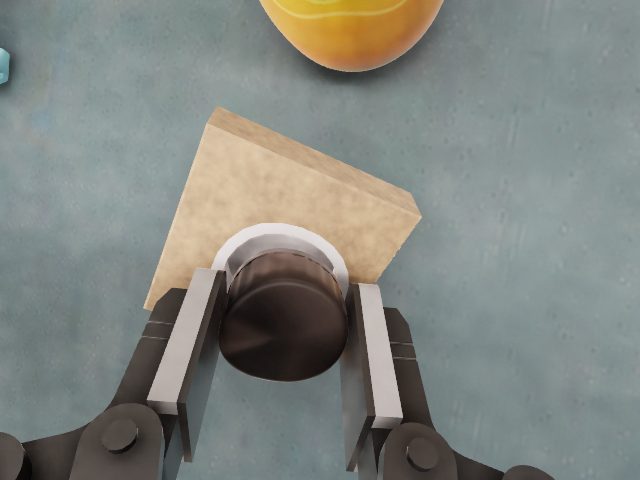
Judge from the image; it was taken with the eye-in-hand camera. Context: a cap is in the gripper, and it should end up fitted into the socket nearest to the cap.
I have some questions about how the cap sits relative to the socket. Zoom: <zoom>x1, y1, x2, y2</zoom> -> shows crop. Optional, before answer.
<zoom>210, 220, 420, 430</zoom>
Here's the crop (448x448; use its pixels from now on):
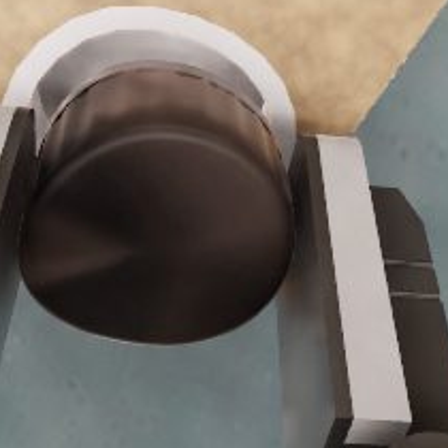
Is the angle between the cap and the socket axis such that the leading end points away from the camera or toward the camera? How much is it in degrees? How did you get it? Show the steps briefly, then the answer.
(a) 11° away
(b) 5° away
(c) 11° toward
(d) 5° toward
If it were straight, the cap would be seen about 42° from end-on
It's seen about 31° from end-on
Its back end leans 42 - 31 = 11° toward the camera, so its leading end points away from the camera
So: a
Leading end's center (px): (158, 171)
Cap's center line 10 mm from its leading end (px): (156, 215)
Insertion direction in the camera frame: [-0.04, -0.55, 0.83]
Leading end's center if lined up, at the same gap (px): (144, 167)
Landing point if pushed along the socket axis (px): (159, 140)
